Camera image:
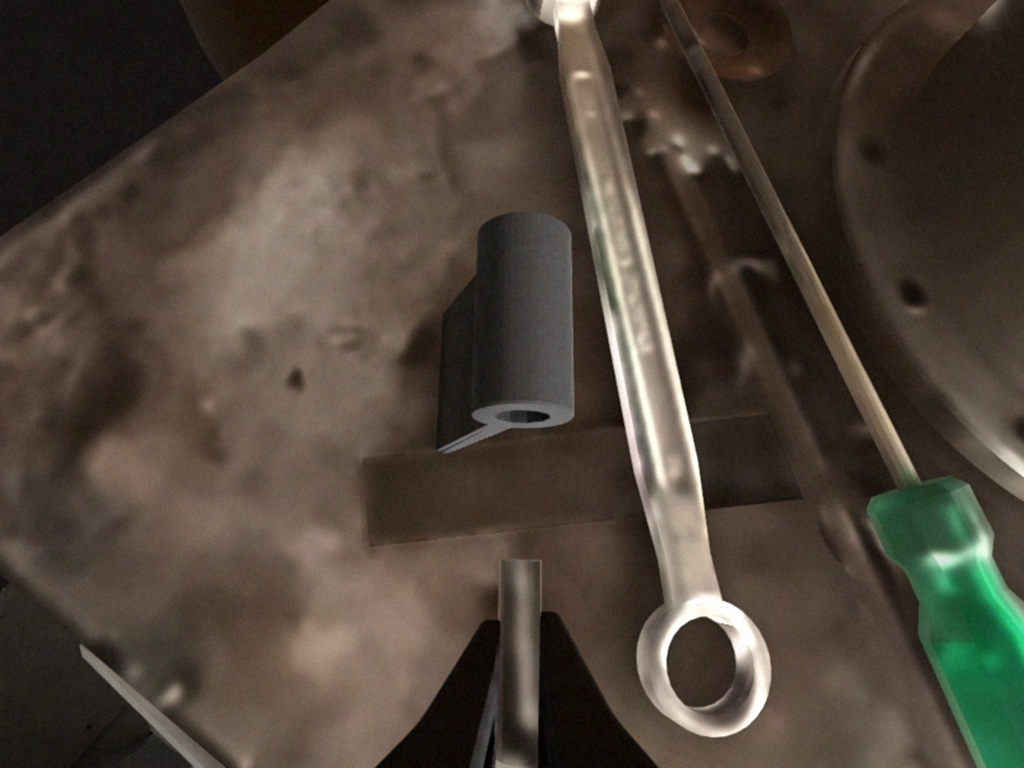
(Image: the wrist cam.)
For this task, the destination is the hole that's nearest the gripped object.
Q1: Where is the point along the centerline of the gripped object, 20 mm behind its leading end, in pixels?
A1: [519, 676]
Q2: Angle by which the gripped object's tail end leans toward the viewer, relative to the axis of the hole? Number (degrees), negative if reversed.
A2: -2
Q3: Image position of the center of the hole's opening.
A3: [522, 416]
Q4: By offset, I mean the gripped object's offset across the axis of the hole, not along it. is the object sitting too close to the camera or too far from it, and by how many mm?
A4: too close to the camera, 1.7 mm
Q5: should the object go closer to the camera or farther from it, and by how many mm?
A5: farther from the camera, 1.7 mm
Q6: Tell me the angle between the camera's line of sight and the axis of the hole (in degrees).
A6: 76
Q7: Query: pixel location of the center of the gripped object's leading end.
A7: [520, 559]
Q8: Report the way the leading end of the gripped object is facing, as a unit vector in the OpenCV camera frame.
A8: [0.01, -0.96, 0.26]
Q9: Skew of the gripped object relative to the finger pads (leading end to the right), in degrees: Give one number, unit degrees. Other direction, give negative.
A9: -1
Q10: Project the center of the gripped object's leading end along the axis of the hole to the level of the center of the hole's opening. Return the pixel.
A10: [521, 414]
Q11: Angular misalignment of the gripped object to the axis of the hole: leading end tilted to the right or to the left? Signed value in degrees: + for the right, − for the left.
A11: 0
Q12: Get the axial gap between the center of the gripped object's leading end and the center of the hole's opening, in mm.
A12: 28.0
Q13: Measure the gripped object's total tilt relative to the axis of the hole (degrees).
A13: 2
